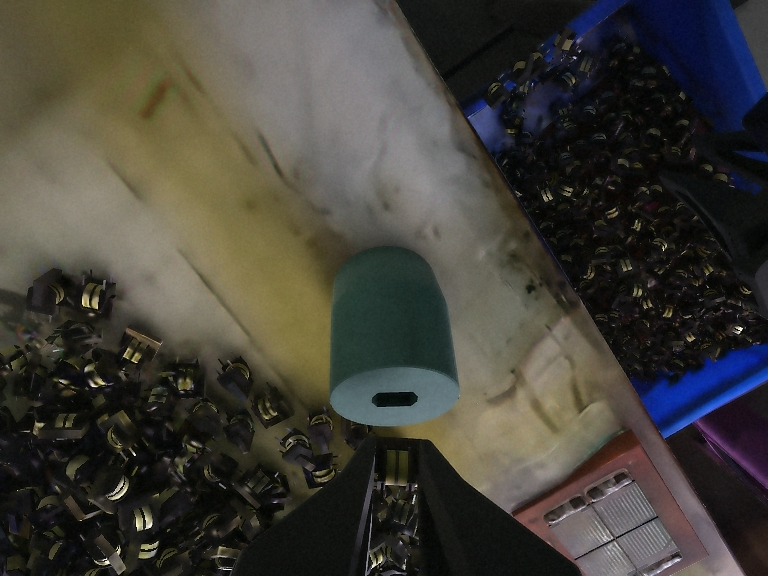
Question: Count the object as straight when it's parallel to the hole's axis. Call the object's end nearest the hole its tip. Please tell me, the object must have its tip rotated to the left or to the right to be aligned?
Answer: To the left.
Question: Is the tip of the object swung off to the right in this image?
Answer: Yes.
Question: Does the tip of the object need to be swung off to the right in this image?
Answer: No.
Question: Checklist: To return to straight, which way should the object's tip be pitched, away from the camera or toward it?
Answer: The tip should be pitched 4° away from the camera.
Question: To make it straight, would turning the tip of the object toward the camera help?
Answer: No
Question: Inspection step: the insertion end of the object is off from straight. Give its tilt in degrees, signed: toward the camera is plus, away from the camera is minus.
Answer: 4°
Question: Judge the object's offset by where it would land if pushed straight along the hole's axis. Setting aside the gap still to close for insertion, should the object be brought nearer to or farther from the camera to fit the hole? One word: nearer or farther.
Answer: farther
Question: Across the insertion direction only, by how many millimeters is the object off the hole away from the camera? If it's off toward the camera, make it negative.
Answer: -5.4 mm
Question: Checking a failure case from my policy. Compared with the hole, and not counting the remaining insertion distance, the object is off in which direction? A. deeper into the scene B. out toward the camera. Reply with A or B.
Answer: B
